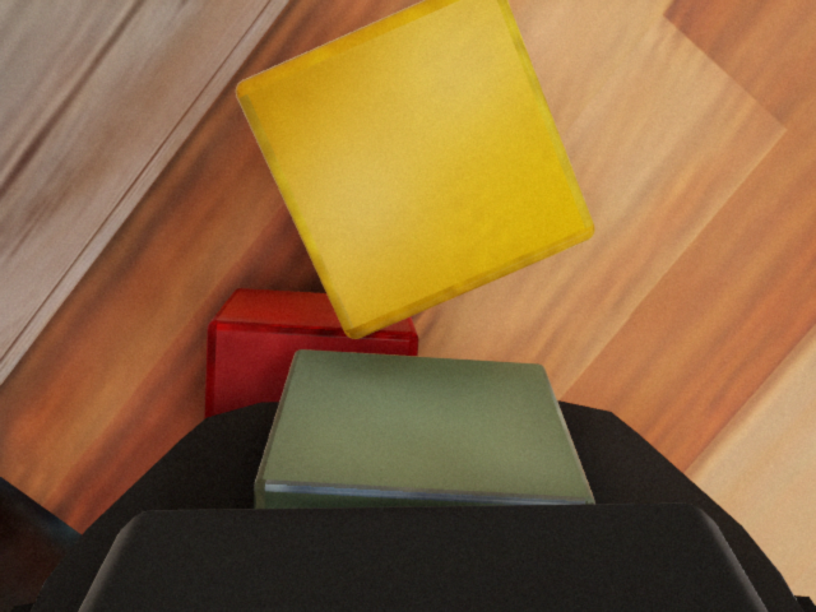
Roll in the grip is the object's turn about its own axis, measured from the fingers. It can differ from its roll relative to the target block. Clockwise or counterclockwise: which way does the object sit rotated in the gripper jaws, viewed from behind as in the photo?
Clockwise

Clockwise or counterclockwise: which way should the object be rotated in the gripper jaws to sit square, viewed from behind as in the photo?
Counterclockwise

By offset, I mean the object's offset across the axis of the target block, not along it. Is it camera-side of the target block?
Yes.

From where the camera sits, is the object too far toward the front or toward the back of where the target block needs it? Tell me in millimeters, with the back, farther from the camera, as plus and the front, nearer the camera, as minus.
-1.6 mm

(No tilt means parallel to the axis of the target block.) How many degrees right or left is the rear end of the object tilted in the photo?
4° left.

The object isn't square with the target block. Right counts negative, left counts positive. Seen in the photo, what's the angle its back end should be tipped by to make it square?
-4°

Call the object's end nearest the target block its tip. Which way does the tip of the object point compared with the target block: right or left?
Right

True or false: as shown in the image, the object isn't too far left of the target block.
True

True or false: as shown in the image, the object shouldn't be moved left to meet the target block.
False

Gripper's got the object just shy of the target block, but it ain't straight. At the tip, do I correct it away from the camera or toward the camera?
Away

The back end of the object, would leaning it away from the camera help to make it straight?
No

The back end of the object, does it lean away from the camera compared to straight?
Yes
